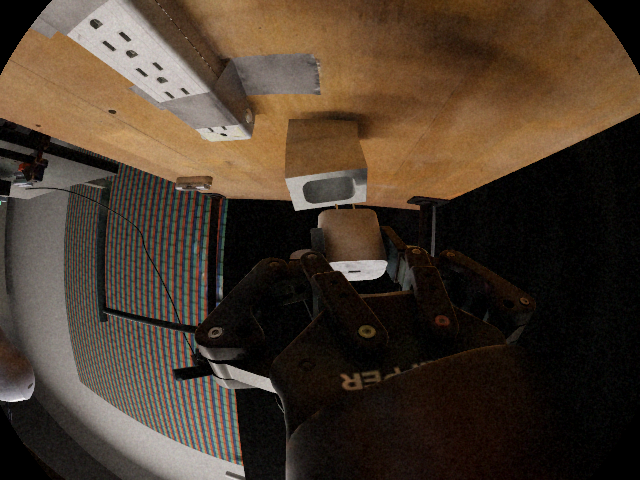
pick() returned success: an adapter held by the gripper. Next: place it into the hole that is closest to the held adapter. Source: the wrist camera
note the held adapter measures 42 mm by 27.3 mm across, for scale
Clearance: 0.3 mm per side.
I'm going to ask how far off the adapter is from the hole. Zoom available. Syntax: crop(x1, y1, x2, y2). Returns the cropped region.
crop(260, 130, 420, 290)
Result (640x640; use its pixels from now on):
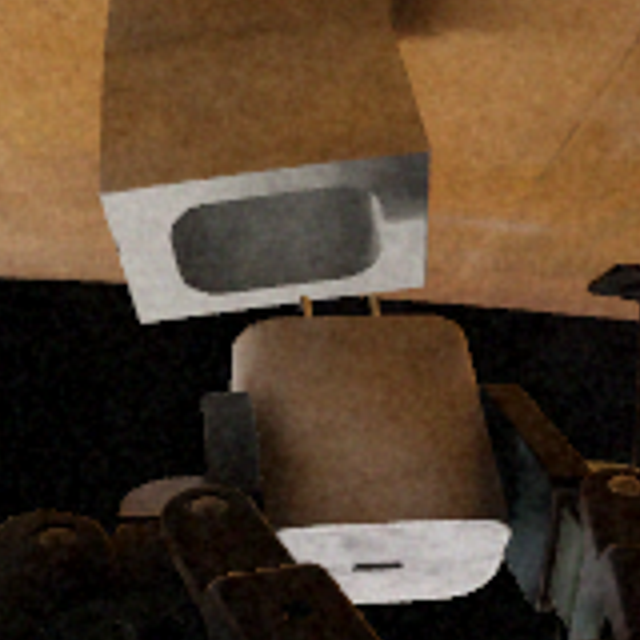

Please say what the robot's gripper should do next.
Tilt the adapter's rear end 4° away from the viewer, pivoting on its leading end. Twist it 8° anticlockwise, as seen from its rear end. Shift the adapter 9.5 mm to the left. Then slide it straight in.

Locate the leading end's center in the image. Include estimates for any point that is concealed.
[336, 300]

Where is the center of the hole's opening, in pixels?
[278, 242]

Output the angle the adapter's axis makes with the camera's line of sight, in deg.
47°

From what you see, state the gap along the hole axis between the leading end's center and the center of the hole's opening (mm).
17.5 mm

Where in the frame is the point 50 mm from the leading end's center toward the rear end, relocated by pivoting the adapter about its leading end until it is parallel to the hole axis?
[375, 534]

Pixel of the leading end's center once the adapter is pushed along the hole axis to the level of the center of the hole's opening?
[324, 234]
